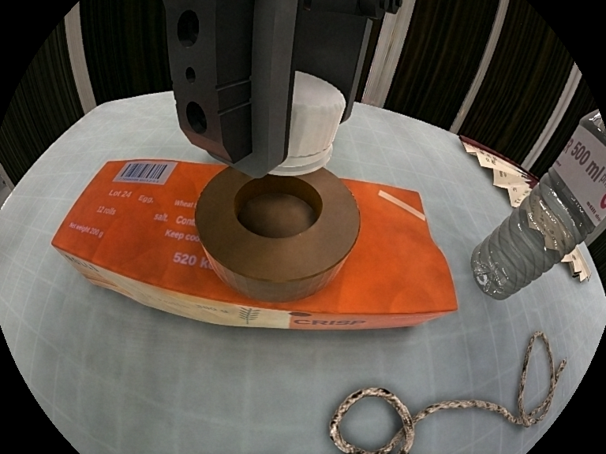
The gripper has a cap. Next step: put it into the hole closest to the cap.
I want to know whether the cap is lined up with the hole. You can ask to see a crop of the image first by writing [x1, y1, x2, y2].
[140, 50, 420, 330]
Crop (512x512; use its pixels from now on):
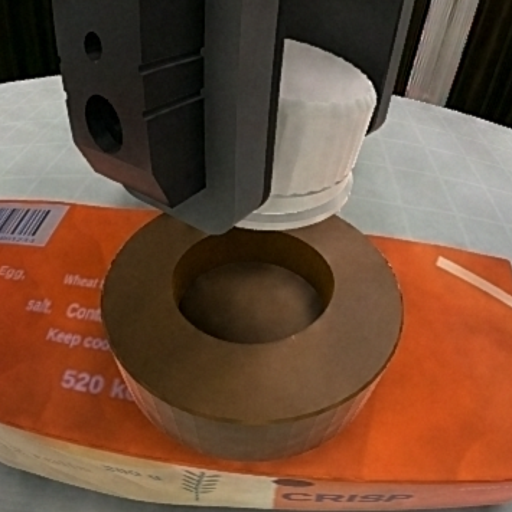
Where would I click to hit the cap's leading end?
(259, 167)
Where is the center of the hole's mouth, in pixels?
(254, 278)
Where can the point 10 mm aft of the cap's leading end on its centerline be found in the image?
(272, 114)
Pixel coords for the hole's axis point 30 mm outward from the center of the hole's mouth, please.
(265, 148)
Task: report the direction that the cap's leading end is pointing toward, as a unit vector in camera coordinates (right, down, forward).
[-0.25, 0.54, 0.80]
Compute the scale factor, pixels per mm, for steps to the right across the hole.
4.8
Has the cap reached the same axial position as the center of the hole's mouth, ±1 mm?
no
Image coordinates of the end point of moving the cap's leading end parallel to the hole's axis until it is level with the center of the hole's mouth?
(251, 277)
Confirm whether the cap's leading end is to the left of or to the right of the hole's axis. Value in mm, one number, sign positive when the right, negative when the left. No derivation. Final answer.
-1
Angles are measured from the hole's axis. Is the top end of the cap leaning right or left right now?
Right
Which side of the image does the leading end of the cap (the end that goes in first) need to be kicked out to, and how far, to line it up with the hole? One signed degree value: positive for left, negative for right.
-7°
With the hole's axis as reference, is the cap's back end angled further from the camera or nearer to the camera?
nearer
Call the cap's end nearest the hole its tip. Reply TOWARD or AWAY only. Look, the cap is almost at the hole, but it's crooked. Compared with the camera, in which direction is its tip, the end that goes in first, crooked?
AWAY
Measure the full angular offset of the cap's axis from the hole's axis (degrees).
8
